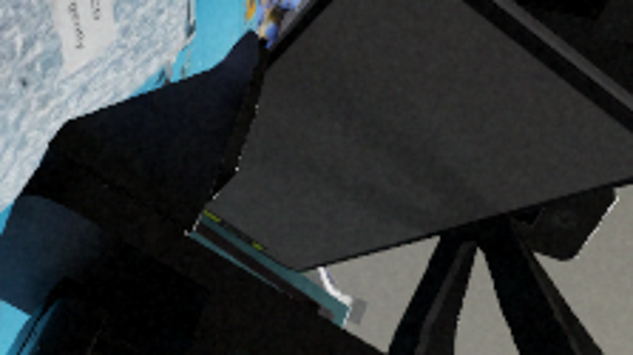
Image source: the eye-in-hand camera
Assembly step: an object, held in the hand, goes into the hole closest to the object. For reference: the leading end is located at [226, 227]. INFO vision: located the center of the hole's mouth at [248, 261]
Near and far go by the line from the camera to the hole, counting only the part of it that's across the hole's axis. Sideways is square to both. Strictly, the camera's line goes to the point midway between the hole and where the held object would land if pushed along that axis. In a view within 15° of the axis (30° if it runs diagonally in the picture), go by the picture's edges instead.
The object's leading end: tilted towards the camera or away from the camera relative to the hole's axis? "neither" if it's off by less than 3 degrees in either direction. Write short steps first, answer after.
Leading end at [226, 227]
50 mm back along its center line: [285, 194]
If it were straight, that would be at [282, 194]
The difference has a component of 2.2 px away from the camera
At about 2.64 px/mm, that's 2.2 / 2.64 = 0.8 mm
Its back end leans asin(0.8 / 50) = 1° that way, so its leading end points towards the camera
So: neither

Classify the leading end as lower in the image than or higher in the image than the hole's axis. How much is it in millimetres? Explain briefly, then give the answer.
Leading end at [226, 227], hole at [248, 261]
Gap along the axis ≈ 0.5 mm
Pushed straight in, it lands at [226, 227]
Its miss has a component of 40.3 px up in the image
Scale that way ≈ 2.44 px/mm
Offset = 40.3 / 2.44 = 16.5 mm
So: 16.5 mm higher

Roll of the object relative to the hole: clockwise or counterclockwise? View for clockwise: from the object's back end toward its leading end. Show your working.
Across its leading end, its midline runs from [163, 186] to [287, 266]
Matched to the hole, that would run from [165, 184] to [286, 269]
So it's rolled about 2° counterclockwise
So: counterclockwise
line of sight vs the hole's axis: 26 degrees
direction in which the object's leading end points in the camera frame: [-0.31, 0.24, 0.92]
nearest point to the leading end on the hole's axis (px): [249, 261]
